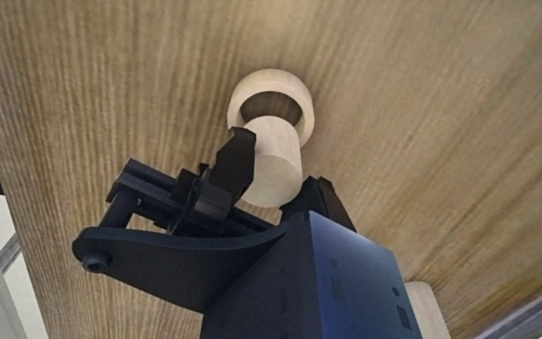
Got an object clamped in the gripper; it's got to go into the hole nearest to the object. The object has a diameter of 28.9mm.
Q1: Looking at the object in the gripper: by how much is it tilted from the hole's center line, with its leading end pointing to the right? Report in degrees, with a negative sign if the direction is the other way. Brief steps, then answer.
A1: Leading end at [268, 142]
30 mm back along its center line: [267, 182]
If it were straight, that would be at [266, 183]
The difference has a component of 0.9 px to the right
At about 2.45 px/mm, that's 0.9 / 2.45 = 0.4 mm
Its back end leans asin(0.4 / 30) = 1° that way, so its leading end points to the left
Answer: -1
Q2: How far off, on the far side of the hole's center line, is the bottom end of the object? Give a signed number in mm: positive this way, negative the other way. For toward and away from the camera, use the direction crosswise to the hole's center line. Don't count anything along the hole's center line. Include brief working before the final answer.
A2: Leading end at [268, 142], hole at [270, 123]
Gap along the axis ≈ 2.5 mm
Pushed straight in, it lands at [268, 139]
Its miss has a component of 16.5 px further from the camera
Scale that way ≈ 1.79 px/mm
Offset = 16.5 / 1.79 = 9.2 mm
Answer: +9.2
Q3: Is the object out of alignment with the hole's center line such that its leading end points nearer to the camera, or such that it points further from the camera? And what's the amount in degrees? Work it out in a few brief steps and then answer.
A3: If it were straight, the object would be seen about 34° from end-on
It's seen about 33° from end-on
Its back end leans 34 - 33 = 1° nearer to the camera, so its leading end points further from the camera
Answer: further, 1 degree
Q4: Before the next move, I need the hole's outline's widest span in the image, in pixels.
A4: 68 px
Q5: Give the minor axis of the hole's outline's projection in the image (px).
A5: 59 px
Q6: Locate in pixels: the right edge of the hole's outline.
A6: [304, 125]
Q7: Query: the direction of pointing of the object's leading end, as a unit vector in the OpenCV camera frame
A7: [0.01, -0.61, 0.79]
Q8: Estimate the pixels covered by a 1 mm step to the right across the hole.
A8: 2.1
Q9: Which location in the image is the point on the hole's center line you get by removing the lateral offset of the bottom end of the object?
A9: [270, 126]
